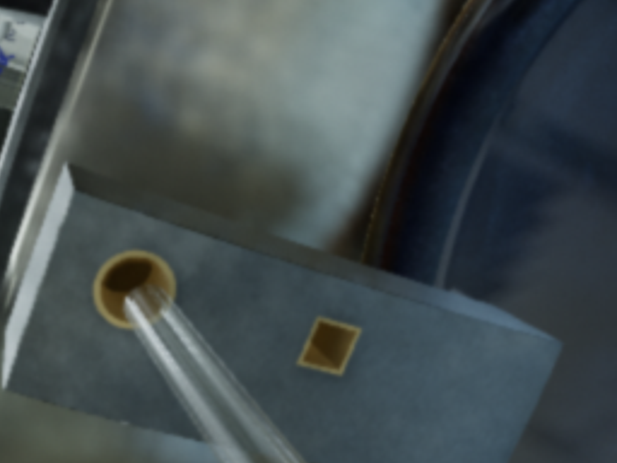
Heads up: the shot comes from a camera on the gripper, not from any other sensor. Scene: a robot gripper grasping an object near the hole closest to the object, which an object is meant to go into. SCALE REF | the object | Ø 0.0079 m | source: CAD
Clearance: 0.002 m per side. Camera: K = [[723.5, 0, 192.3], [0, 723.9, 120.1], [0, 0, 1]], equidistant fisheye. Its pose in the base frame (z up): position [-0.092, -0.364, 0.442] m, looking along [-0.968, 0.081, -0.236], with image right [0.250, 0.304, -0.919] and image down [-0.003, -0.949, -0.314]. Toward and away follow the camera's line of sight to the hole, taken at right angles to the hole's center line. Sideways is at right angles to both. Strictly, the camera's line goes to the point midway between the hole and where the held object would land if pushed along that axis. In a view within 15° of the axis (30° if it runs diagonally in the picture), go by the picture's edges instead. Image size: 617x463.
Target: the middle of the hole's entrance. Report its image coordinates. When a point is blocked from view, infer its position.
(134,290)
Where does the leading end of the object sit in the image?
(146,305)
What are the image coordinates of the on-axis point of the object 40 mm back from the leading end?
(238,432)
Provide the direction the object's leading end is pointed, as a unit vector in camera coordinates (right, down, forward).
[-0.34, -0.17, 0.93]
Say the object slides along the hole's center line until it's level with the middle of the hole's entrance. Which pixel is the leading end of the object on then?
(145,303)
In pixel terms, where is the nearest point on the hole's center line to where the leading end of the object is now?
(135,291)
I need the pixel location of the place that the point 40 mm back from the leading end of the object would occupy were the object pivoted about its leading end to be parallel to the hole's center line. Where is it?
(199,414)
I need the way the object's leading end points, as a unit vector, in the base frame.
[-0.98, 0.13, 0.15]
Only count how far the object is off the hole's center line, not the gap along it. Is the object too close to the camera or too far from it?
Too far
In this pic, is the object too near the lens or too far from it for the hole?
Too far
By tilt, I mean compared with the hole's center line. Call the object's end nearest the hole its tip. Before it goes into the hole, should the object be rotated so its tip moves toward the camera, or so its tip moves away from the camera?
It should be rotated so its tip moves away from the camera.
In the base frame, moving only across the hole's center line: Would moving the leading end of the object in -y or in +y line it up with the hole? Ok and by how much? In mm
+y, 1.8 mm
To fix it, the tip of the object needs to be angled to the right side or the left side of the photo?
It needs to be angled to the right side.
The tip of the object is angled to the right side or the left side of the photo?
It is angled to the left side.
